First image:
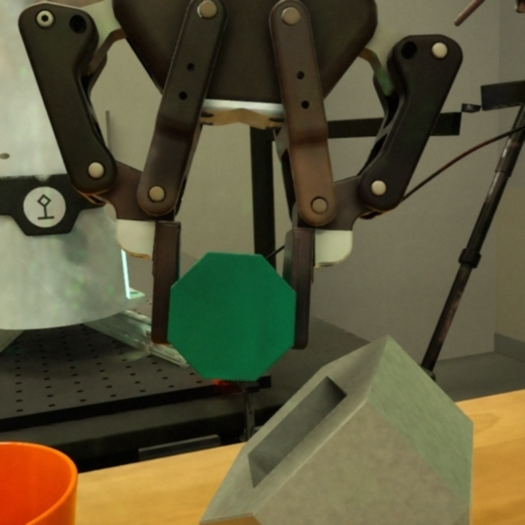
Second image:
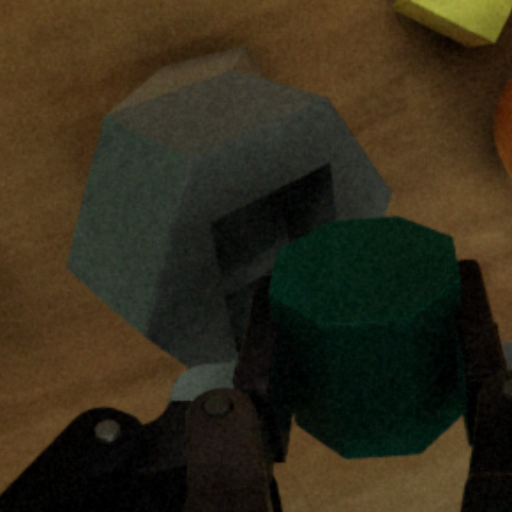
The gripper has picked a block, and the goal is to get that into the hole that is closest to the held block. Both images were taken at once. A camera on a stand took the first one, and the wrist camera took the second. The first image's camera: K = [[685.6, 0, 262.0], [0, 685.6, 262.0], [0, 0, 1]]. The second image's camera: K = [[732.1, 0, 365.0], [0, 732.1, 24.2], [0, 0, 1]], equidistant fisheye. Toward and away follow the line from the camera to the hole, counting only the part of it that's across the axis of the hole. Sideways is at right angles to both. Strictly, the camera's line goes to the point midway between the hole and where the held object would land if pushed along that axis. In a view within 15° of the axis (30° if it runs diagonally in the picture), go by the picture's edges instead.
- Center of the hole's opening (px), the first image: (293, 427)
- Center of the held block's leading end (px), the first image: (268, 356)
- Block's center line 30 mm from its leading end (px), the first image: (205, 287)
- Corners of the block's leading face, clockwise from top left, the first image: (244, 368), (282, 331), (297, 341), (251, 385)
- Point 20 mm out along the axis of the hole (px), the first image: (250, 383)
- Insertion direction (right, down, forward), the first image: [0.70, 0.72, 0.03]
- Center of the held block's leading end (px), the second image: (314, 303)
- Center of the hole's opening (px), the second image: (283, 258)
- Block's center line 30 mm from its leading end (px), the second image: (413, 356)
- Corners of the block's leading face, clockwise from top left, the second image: (270, 253), (334, 217), (351, 344), (295, 383)
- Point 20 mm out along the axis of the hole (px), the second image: (338, 286)
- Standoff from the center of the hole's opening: 22 mm
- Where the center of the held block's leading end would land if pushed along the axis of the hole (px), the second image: (252, 268)
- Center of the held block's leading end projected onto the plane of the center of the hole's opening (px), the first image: (317, 405)
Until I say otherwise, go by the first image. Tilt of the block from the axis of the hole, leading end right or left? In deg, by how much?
Left, 1°
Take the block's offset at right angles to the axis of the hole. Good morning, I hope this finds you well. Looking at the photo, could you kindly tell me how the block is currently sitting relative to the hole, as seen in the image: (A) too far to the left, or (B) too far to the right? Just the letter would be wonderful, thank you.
B
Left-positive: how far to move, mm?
10 mm
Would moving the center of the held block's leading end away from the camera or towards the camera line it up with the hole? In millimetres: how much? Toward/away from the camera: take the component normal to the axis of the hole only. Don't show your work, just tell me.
Away, 3 mm
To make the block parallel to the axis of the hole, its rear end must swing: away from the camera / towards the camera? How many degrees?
Away, 1°
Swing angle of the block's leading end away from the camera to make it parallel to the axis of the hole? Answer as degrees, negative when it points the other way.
-1
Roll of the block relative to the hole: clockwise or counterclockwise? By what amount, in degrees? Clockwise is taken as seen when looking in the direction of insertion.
Counterclockwise, 1°
